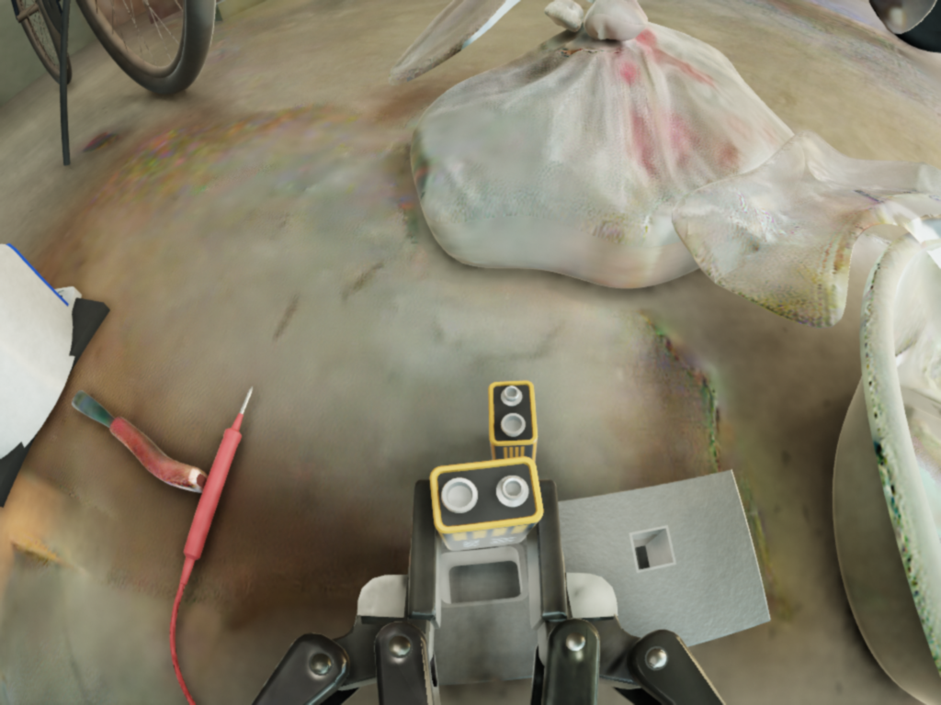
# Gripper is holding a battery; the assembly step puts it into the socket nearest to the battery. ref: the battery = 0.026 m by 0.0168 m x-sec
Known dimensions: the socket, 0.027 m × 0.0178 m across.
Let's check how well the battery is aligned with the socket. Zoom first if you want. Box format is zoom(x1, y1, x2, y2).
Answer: zoom(360, 440, 570, 650)
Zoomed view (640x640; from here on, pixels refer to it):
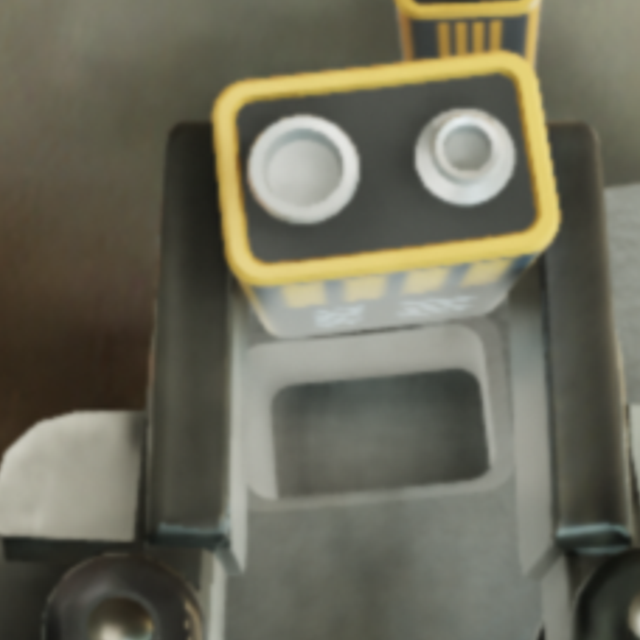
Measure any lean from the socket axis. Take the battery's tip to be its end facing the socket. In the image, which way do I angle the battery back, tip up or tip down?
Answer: Tip down
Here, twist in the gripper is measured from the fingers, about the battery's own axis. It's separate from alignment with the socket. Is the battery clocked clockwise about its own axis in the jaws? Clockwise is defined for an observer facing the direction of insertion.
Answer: No
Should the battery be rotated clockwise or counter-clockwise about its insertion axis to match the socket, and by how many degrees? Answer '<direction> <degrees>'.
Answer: clockwise 2
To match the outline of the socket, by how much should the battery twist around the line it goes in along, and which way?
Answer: Clockwise, 2°.
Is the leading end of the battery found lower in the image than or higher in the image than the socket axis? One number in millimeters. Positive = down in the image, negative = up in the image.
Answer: -16.5
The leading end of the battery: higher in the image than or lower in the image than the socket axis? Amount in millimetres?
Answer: 16.5 mm higher
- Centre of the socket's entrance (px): (364, 412)
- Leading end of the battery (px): (375, 252)
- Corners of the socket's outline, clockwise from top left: (236, 345), (480, 321), (498, 477), (246, 500)
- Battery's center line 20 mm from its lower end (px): (378, 220)
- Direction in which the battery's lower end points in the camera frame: [0.01, 0.49, 0.87]
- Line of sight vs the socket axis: 9 degrees
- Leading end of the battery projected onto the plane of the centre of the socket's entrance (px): (379, 268)
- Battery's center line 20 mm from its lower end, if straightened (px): (363, 200)
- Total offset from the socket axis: 16.6 mm
